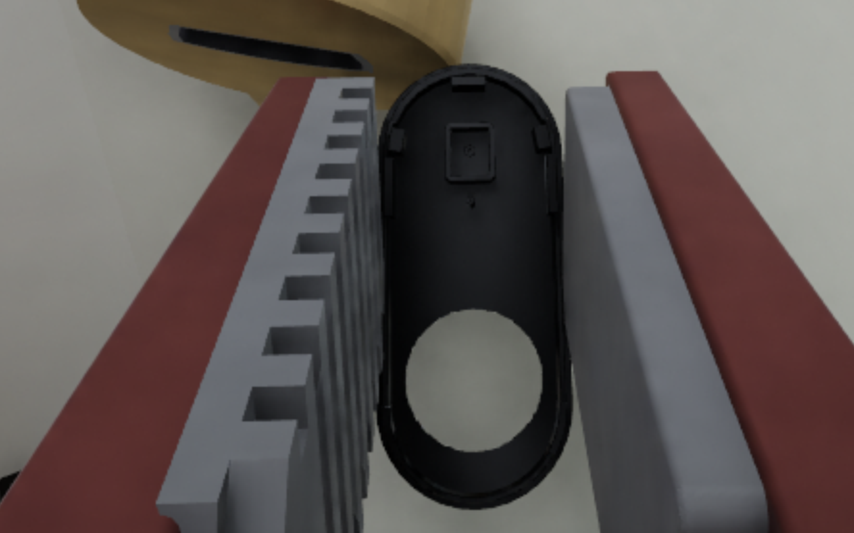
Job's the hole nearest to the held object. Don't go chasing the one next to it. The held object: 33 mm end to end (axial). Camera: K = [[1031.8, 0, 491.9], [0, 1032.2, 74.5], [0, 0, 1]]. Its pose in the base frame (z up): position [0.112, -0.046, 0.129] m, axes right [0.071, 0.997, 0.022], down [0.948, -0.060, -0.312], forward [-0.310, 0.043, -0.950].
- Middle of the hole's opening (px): (270,50)
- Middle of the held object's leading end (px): (468,63)
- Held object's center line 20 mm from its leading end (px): (472,324)
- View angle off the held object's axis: 74.4°
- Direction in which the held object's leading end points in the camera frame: [-0.02, -0.97, 0.26]
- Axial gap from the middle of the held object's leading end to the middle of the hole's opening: 0.2 mm
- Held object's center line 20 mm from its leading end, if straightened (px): (423,320)
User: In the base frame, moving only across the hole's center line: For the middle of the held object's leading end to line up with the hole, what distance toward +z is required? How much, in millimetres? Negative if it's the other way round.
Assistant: -5.4
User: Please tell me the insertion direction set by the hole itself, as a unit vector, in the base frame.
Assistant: [-0.97, 0.23, 0.00]
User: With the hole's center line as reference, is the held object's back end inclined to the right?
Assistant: Yes
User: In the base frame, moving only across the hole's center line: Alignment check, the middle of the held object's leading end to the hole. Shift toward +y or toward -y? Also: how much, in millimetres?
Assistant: -y, 16.5 mm
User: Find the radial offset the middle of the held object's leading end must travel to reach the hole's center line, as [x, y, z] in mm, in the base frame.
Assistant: [-3.8, -16.5, -5.4]
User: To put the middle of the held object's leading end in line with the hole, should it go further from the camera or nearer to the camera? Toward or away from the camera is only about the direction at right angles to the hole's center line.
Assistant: Further
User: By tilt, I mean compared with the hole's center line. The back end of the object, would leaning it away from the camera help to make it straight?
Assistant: No
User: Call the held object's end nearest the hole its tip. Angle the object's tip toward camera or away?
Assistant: away
